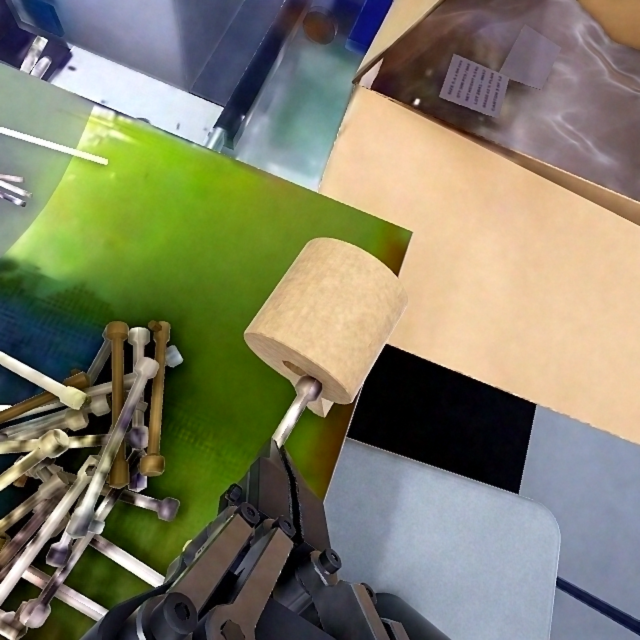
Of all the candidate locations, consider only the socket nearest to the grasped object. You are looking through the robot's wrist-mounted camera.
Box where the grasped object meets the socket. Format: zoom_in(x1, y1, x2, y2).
zoom_in(250, 320, 380, 450)
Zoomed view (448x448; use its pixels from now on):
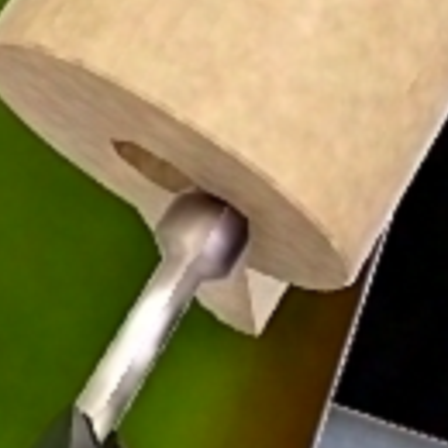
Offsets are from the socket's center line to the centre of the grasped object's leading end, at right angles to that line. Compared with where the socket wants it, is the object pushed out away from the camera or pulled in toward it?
Pulled in
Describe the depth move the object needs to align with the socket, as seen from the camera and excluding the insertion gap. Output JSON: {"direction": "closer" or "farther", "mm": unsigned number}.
{"direction": "farther", "mm": 4.1}
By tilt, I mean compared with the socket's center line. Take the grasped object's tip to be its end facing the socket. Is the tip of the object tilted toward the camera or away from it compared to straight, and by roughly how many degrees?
Away from the camera, 4°
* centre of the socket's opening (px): (159, 171)
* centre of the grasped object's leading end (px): (219, 208)
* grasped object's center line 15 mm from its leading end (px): (157, 311)
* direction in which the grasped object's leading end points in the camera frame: [0.49, -0.78, 0.40]
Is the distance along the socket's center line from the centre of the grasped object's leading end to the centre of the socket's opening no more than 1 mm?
yes
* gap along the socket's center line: 0.0008 m
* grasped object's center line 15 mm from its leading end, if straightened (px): (155, 312)
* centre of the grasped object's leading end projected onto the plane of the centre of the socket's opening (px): (222, 203)
